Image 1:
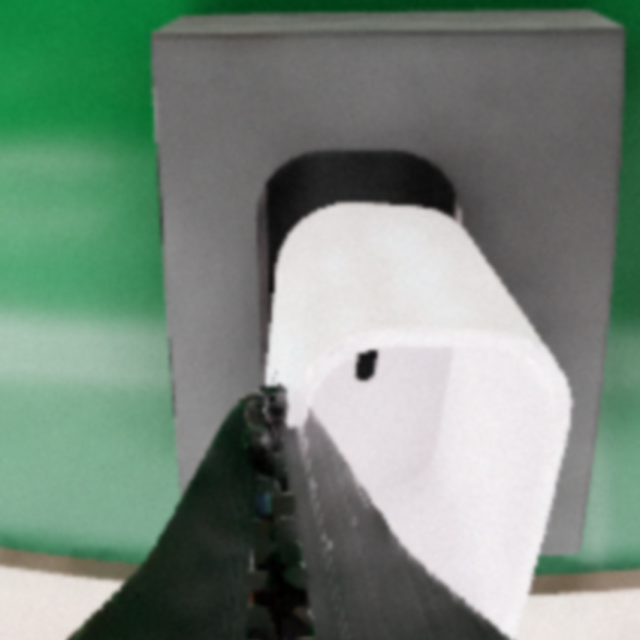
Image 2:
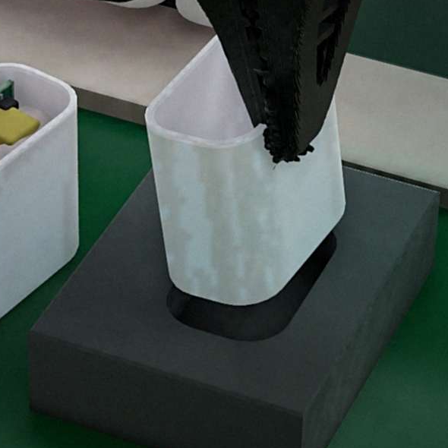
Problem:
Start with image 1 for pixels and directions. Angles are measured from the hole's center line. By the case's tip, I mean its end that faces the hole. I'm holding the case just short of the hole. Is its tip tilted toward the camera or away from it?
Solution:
Away from the camera.
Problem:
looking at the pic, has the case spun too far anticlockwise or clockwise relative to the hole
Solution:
clockwise
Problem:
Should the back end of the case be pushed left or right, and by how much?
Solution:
Left, 8°
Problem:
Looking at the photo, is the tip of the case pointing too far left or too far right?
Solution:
It's pointing too far left.
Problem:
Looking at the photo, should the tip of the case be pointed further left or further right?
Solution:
It should be pointed further right.
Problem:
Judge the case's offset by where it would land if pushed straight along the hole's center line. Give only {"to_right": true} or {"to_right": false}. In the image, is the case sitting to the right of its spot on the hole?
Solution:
{"to_right": true}
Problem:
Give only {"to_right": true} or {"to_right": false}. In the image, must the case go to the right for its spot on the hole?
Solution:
{"to_right": false}
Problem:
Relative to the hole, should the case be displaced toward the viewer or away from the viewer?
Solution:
Toward the viewer
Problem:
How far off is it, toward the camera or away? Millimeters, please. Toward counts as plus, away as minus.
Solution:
-5.7 mm
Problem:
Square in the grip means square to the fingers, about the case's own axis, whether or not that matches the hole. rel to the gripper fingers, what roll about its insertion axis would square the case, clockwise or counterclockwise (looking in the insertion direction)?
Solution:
counterclockwise
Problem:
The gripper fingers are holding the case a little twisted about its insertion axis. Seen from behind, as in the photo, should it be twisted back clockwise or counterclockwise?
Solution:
Counterclockwise
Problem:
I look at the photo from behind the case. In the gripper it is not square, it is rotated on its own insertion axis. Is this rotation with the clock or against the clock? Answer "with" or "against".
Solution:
with
